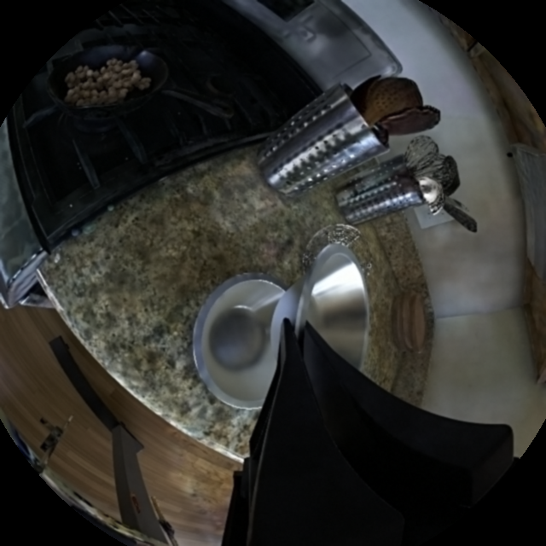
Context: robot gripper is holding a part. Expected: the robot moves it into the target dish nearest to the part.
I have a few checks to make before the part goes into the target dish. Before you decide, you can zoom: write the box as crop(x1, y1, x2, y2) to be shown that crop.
crop(120, 240, 410, 530)
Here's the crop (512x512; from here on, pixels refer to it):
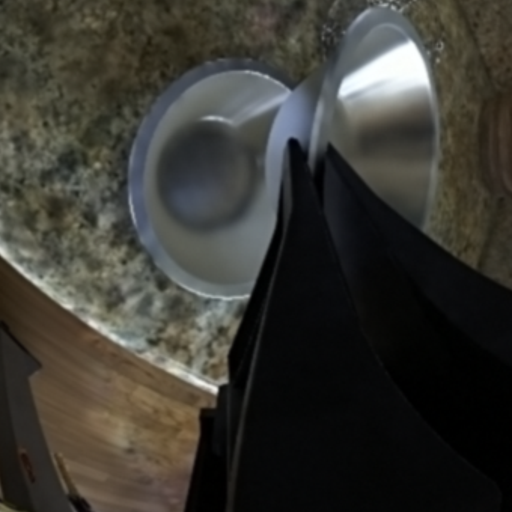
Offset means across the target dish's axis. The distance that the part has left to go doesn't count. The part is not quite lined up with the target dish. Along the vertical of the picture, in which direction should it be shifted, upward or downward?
Downward
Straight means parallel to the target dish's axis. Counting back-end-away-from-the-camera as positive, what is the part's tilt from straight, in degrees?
11 degrees
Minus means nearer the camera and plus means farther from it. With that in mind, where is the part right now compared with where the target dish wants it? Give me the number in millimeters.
+12 mm
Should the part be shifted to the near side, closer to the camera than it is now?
Yes
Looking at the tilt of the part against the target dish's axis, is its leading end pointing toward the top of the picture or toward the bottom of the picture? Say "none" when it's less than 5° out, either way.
none
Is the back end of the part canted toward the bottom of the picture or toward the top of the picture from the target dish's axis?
Down
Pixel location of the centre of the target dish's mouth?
(250, 181)
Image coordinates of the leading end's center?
(311, 157)
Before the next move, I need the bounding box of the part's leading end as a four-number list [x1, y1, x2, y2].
[263, 85, 346, 227]
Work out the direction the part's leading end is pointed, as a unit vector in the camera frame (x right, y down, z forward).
[-0.76, 0.07, 0.65]
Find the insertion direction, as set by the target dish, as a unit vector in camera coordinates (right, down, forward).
[-0.63, 0.18, 0.76]
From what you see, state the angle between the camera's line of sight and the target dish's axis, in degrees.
36°
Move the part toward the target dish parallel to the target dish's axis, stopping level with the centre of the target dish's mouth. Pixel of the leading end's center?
(268, 156)
